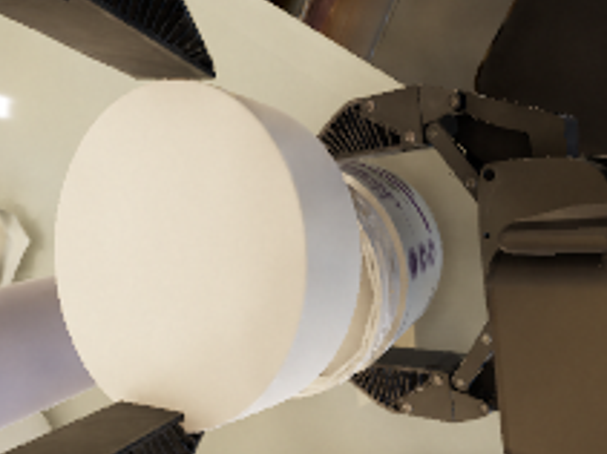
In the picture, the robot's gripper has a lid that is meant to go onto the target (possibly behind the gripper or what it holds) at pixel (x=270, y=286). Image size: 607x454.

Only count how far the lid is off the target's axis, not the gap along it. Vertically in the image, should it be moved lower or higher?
Lower
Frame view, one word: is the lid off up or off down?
up
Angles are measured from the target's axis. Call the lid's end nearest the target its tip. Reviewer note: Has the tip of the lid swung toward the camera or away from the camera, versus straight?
The tip has swung 5° toward the camera.
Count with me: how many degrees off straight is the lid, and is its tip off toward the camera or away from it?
5 degrees, toward the camera.
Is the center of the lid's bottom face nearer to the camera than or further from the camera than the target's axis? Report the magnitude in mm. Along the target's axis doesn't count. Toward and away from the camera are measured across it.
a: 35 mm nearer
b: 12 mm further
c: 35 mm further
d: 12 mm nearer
d
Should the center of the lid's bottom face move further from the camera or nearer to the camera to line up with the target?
Further
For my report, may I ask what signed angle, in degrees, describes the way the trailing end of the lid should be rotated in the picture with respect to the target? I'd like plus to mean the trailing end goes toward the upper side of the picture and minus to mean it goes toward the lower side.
-10°
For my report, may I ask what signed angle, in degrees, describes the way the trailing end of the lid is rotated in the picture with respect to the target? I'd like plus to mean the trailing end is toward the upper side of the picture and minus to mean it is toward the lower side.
+10°
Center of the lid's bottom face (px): (228, 256)
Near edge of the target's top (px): (375, 253)
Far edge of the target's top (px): (180, 315)
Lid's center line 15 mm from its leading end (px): (193, 257)
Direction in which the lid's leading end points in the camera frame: [0.43, -0.04, 0.90]
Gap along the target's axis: 35 mm
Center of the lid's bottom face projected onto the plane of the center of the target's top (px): (283, 242)
